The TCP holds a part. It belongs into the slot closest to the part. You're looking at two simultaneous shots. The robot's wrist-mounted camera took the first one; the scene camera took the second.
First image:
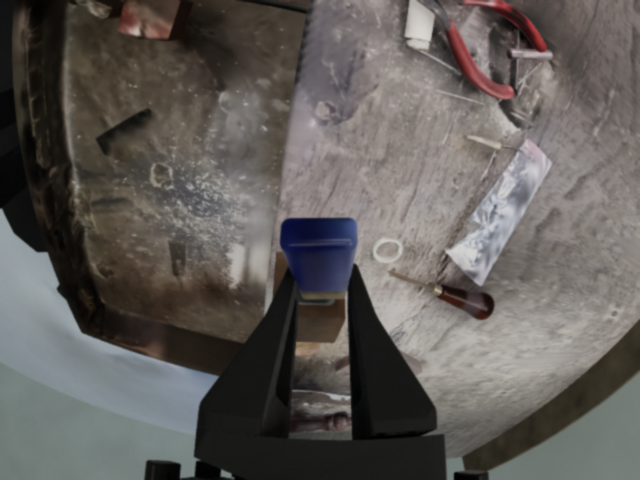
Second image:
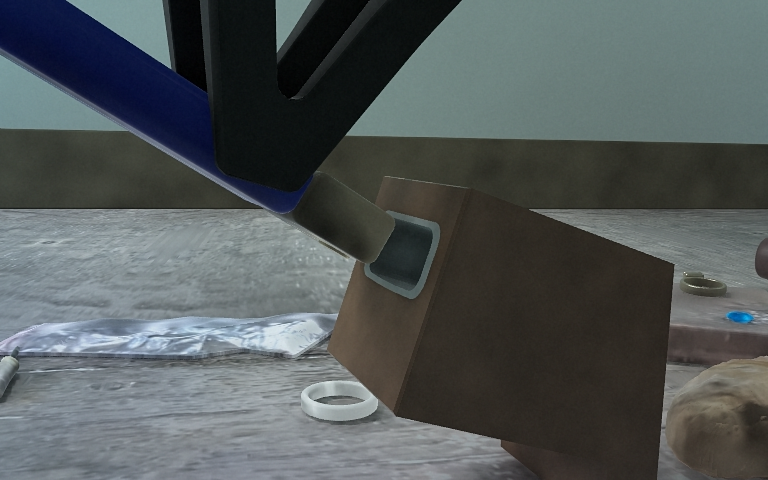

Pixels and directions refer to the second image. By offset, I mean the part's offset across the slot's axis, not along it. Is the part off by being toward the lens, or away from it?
Away from the lens, 9 mm.
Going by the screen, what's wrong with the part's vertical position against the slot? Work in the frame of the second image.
It's high
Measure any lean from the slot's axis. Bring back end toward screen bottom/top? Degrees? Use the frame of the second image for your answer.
Toward screen bottom, 12.4°
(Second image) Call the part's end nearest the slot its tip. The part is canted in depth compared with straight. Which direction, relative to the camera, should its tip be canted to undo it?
Toward the camera
